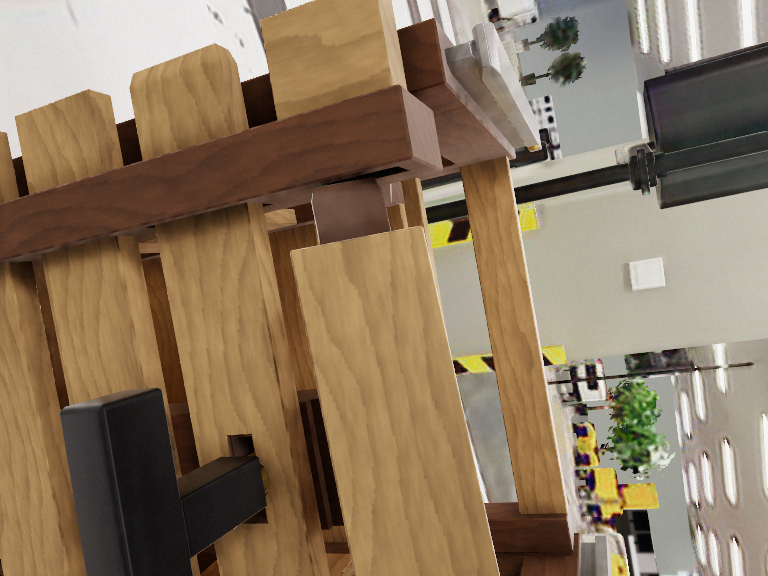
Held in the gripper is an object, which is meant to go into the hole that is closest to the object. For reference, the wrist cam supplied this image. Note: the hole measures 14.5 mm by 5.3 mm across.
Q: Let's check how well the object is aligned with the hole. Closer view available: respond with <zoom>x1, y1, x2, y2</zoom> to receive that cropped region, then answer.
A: <zoom>150, 70, 520, 440</zoom>
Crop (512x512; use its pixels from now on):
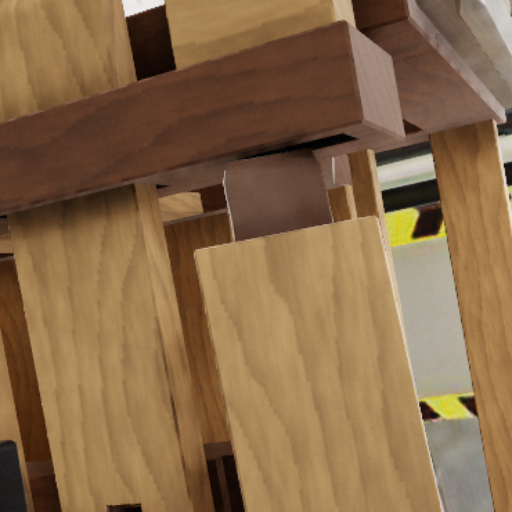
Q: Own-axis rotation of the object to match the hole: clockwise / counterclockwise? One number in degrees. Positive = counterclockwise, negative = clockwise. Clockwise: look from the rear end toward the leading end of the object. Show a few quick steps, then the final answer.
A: Across its leading end, its midline runs from x=222, y=167 to x=313, y=150
Matched to the hole, that would run from x=227, y=171 to x=309, y=145
So it's rolled about 26° clockwise
Answer: +26
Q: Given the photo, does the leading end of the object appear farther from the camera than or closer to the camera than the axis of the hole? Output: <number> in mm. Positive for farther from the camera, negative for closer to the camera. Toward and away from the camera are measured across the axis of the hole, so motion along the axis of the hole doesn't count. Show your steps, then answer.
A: Leading end at x=268, y=158, hole at x=293, y=150
Gap along the axis ≈ 1.0 mm
Pushed straight in, it lands at x=266, y=150
Its miss has a component of 4.7 px closer to the camera
Scale that way ≈ 1.37 px/mm
Offset = 4.7 / 1.37 = 3.4 mm
Answer: -3.4
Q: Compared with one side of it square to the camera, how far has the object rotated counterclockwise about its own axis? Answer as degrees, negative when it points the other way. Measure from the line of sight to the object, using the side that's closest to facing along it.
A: -4
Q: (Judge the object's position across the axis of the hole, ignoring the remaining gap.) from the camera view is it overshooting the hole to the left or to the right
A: to the left
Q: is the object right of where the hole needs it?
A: no
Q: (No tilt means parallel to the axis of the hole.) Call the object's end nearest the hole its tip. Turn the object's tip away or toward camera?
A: toward
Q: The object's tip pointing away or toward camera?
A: away
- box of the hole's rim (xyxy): [233, 134, 353, 164]
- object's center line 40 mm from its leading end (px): x=335, y=481
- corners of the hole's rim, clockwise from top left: x=233, y=160, x=339, y=134, x=353, y=140, x=252, y=164
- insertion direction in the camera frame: [-0.17, -0.98, -0.03]
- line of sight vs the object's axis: 74 deg
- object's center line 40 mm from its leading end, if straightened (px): x=324, y=476
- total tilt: 7 deg
